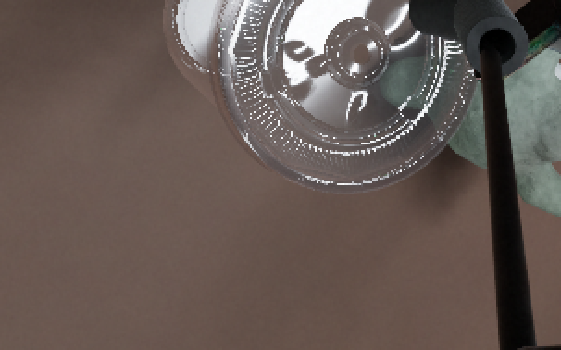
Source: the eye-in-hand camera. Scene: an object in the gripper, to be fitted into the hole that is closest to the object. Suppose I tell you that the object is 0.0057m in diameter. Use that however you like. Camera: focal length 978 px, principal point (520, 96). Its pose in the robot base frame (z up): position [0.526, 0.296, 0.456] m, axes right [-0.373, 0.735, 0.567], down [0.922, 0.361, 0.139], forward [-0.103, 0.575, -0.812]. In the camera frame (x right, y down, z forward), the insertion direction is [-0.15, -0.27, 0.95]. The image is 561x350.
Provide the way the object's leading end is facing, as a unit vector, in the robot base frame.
[-0.41, 0.36, -0.84]
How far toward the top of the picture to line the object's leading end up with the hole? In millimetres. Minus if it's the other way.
0.7
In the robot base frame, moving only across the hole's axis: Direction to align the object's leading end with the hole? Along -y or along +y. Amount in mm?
+y, 2.2 mm
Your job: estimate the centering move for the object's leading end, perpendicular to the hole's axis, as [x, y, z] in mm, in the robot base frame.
[-2.0, 2.2, 1.5]
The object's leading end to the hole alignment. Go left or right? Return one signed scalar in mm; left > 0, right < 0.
-3.2
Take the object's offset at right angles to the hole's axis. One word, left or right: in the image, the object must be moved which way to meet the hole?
right
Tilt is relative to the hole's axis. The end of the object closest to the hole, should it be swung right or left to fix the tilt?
It should be swung left.
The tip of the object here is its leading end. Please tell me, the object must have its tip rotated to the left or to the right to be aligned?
To the left.
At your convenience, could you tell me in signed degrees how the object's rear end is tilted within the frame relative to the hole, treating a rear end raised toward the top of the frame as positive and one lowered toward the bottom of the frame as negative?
-5°
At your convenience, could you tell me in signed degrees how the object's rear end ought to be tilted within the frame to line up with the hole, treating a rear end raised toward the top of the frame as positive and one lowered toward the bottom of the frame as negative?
+5°
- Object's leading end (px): (490, 57)
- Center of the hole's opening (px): (497, 46)
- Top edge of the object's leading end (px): (490, 47)
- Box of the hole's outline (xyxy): [478, 28, 515, 64]
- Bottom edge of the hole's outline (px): (497, 65)
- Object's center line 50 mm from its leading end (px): (496, 126)
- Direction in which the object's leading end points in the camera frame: [-0.06, -0.36, 0.93]
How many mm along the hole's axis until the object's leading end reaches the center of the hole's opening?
Hard to tell from nearly end-on: probably 0 to 24 mm. A look from the side would help.
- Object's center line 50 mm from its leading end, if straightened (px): (515, 107)
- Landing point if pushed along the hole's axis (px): (486, 49)
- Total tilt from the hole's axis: 7 deg
